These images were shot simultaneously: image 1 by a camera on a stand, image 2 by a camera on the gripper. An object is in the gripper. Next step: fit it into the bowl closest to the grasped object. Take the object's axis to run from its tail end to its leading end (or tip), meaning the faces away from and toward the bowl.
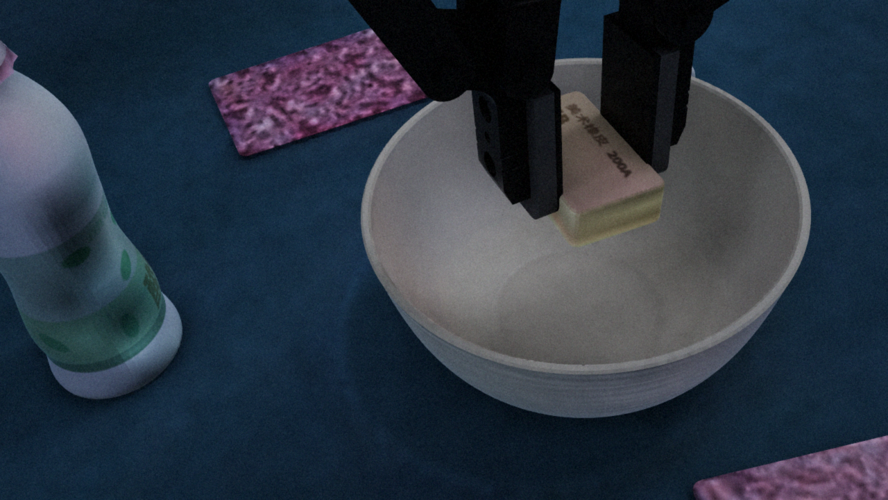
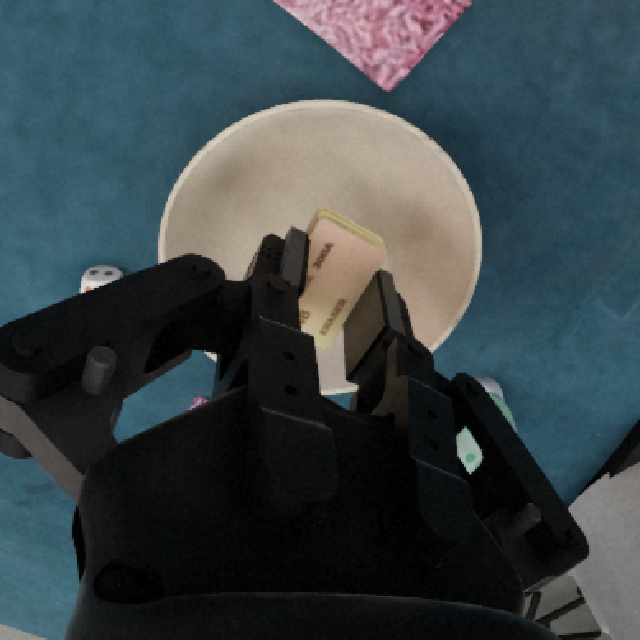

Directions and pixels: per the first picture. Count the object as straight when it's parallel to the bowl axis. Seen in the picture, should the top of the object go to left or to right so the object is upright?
left
